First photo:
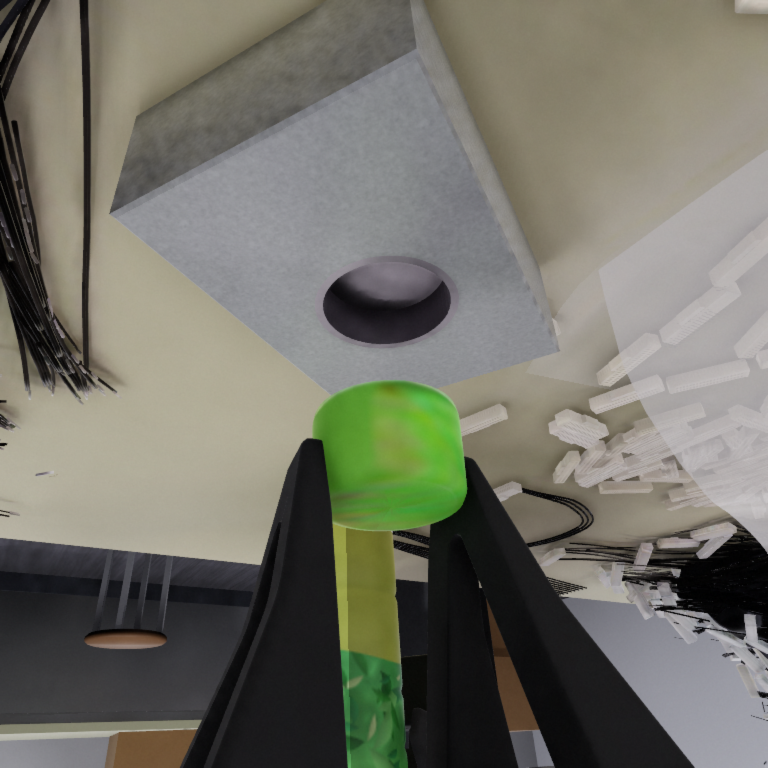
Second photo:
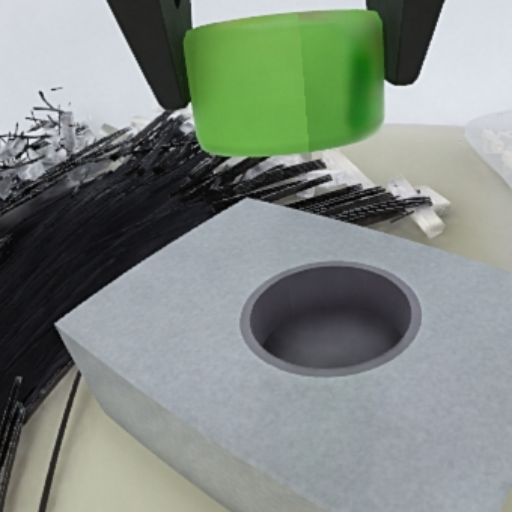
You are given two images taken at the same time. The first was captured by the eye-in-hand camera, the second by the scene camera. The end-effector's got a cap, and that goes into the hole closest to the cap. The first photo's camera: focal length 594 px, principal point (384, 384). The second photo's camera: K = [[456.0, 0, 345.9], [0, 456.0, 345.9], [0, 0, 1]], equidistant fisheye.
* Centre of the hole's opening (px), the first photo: (387, 306)
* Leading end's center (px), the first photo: (385, 419)
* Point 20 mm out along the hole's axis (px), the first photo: (391, 375)
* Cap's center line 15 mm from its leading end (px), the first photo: (389, 486)
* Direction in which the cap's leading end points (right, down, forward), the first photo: [-0.05, -0.83, 0.55]
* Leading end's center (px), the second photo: (291, 129)
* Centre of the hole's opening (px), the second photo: (330, 310)
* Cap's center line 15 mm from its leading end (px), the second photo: (282, 39)
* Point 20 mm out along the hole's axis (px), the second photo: (324, 217)
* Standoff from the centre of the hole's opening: 35 mm
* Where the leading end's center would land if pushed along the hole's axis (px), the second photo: (307, 298)
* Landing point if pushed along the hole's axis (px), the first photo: (378, 291)

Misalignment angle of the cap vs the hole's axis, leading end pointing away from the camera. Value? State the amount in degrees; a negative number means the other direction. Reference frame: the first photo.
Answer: +2

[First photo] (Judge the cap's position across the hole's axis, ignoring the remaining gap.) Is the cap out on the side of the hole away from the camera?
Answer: No

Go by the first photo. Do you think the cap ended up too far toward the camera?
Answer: Yes

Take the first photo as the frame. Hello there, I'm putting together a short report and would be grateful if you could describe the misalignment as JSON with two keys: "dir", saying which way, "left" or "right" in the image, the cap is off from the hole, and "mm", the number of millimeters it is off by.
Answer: {"dir": "left", "mm": 2}
